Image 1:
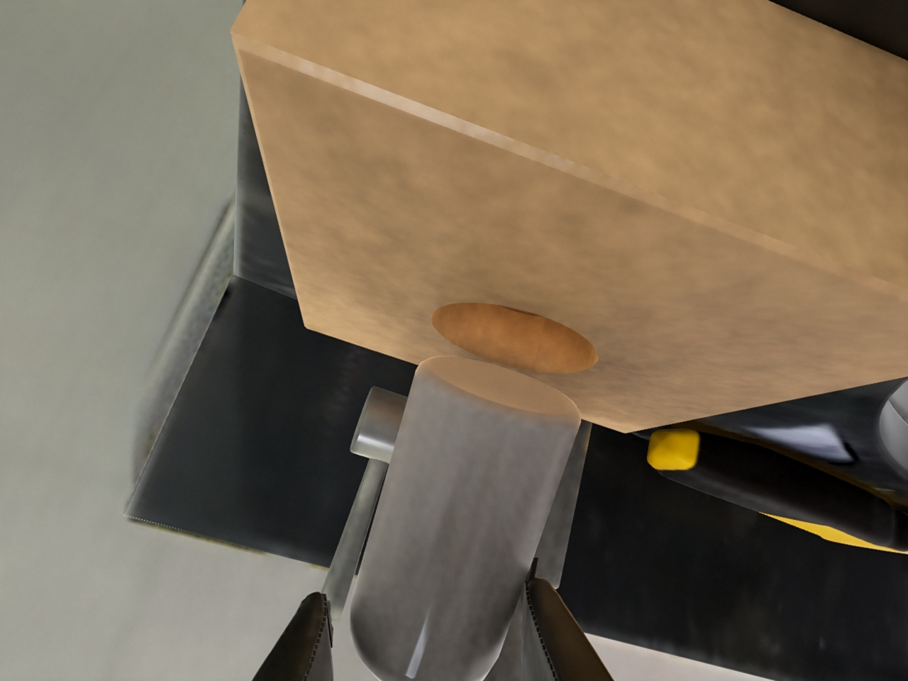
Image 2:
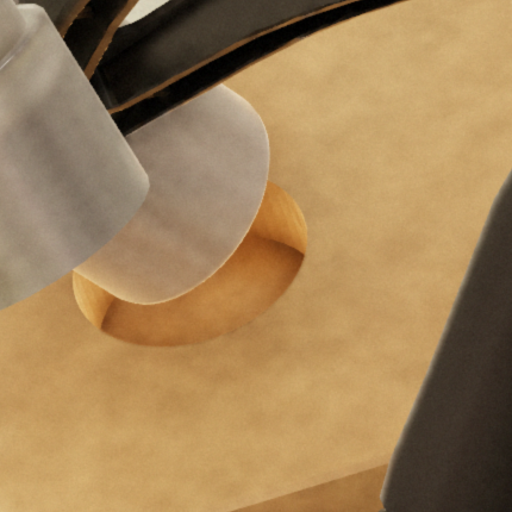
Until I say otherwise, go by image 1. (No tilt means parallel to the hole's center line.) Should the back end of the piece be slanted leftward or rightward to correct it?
It should be slanted rightward.
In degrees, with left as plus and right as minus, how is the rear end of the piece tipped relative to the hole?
+2.6°
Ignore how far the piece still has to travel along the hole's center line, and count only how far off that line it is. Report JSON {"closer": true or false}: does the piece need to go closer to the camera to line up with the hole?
{"closer": false}
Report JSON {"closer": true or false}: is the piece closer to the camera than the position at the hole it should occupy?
{"closer": true}
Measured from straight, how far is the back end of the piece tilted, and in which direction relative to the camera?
28.5°, away from the camera
